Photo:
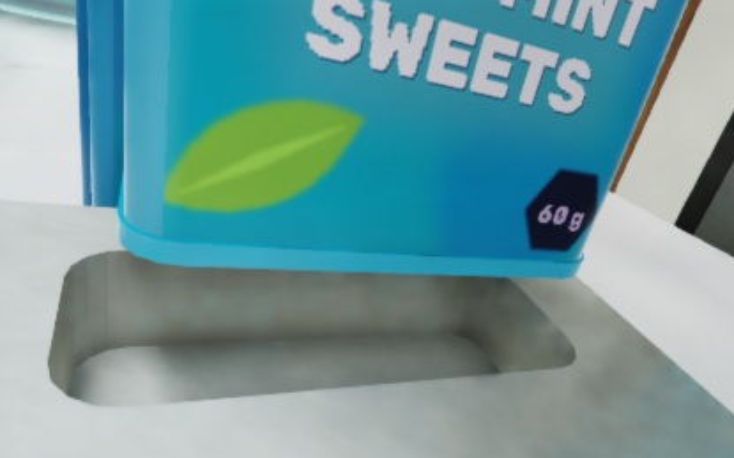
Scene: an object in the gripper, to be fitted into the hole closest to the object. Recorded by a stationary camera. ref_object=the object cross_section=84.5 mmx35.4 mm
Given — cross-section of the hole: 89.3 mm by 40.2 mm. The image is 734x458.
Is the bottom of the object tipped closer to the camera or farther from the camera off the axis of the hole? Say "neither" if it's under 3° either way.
neither

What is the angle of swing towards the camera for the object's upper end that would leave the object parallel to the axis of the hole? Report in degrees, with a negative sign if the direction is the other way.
1

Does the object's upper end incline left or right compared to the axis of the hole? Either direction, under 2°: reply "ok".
ok

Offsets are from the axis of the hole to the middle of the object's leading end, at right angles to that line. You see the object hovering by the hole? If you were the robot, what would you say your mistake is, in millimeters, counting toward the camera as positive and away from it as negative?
-11 mm

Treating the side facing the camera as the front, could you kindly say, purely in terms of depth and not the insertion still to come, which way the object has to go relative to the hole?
Toward the front

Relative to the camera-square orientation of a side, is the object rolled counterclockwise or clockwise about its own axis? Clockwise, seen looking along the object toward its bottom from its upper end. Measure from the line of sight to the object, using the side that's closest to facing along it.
Counterclockwise

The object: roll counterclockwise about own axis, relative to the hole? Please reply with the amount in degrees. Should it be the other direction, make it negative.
-2
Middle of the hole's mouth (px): (353, 311)
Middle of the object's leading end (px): (376, 228)
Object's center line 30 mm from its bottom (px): (413, 68)
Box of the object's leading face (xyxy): [112, 168, 594, 279]
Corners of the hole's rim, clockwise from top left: (69, 247), (496, 263), (594, 365), (36, 415)
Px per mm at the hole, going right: 5.5
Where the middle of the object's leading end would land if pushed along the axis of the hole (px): (363, 282)
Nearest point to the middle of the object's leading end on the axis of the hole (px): (367, 252)
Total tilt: 1°
